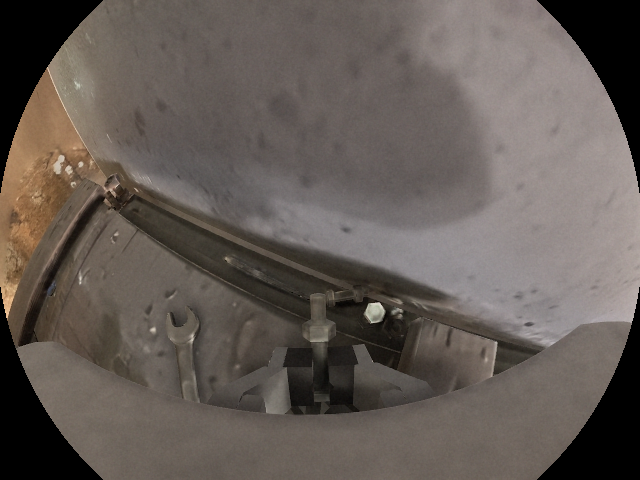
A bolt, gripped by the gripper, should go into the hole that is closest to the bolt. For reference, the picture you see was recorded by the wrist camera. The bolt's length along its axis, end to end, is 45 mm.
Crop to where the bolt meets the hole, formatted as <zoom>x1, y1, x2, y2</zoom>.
<zoom>260, 310, 410, 460</zoom>
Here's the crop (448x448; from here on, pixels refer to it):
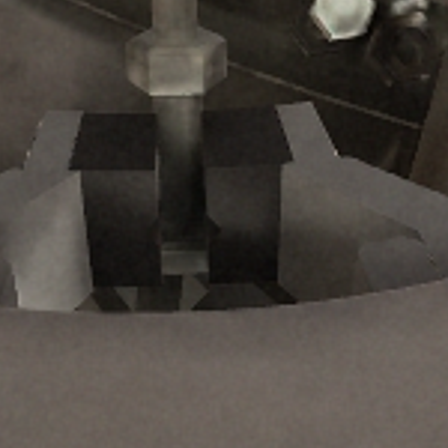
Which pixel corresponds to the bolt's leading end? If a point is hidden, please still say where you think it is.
(183,254)
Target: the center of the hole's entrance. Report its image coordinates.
(160,289)
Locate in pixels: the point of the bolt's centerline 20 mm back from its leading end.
(179,134)
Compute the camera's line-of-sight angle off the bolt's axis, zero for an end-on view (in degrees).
53
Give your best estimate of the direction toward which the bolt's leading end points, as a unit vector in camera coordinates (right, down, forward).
[0.03, 1.00, -0.06]
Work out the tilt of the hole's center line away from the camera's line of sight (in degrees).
50
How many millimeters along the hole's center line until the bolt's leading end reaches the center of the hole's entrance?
4 mm
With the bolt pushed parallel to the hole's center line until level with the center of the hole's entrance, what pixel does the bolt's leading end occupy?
(181,276)
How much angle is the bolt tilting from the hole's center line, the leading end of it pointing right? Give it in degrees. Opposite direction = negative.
6
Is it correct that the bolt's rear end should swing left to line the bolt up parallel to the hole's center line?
No
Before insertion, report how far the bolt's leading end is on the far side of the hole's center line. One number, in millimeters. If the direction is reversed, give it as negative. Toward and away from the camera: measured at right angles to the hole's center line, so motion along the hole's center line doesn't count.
3
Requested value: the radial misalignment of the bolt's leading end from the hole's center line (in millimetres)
4
